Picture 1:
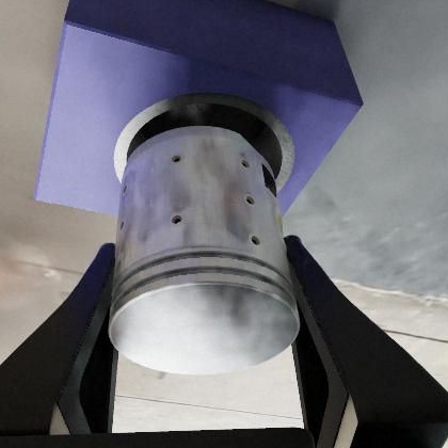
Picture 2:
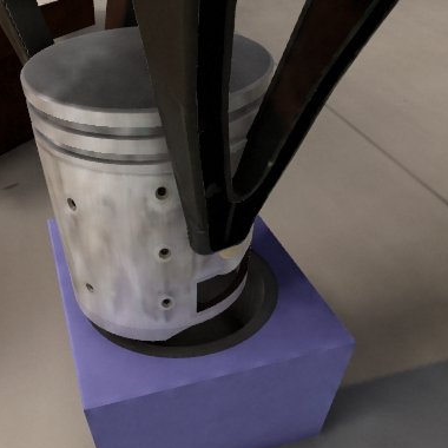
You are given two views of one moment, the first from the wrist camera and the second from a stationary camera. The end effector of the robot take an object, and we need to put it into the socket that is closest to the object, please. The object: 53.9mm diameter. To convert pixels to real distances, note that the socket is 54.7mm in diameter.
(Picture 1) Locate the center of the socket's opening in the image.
(204, 164)
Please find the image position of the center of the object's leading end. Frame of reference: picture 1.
(197, 183)
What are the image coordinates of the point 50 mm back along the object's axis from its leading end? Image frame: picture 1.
(203, 307)
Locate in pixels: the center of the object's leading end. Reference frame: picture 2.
(159, 279)
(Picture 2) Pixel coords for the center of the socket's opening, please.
(178, 285)
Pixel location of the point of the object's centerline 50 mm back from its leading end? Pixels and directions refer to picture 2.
(149, 105)
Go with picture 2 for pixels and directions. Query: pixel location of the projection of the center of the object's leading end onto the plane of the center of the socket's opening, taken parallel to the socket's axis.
(160, 288)
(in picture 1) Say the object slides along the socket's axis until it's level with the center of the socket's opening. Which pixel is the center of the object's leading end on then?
(197, 176)
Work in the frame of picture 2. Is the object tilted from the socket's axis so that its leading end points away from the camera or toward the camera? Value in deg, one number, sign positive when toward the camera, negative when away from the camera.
0
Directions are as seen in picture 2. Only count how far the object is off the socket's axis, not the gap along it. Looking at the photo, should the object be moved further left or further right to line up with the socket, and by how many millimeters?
Further right, 6.1 mm
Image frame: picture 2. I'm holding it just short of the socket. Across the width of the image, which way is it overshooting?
To the left.
